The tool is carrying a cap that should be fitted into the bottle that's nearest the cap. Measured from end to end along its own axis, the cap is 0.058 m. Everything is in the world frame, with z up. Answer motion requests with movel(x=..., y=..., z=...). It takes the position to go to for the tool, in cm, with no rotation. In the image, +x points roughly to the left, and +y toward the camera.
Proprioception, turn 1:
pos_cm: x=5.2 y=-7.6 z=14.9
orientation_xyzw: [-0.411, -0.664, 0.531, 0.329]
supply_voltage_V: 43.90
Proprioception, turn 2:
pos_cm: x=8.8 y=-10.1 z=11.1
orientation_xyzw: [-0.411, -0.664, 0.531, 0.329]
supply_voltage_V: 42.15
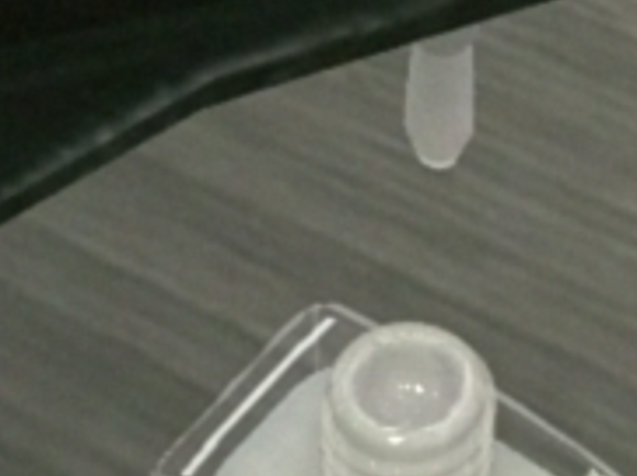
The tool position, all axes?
x=8.8 y=-10.1 z=11.1
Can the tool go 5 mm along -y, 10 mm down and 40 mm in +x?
movel(x=12.8, y=-10.6, z=10.1)
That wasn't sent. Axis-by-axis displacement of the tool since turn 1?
x=3.6 y=-2.5 z=-3.8
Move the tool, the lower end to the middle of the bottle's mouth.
movel(x=9.0, y=-9.7, z=9.3)
